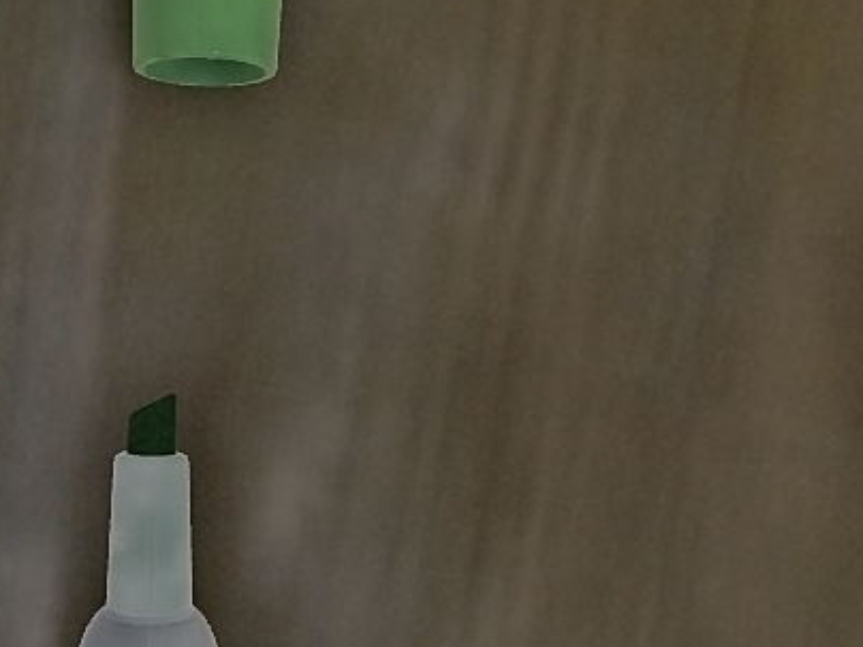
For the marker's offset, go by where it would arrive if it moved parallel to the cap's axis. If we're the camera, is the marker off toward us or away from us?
toward us
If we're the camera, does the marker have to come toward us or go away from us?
away from us
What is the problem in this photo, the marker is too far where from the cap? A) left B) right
A
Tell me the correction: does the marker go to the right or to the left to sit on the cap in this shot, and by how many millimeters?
To the right, 4 millimeters
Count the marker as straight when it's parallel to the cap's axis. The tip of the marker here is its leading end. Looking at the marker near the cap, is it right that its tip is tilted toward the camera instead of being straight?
No
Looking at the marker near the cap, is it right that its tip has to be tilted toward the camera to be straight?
Yes
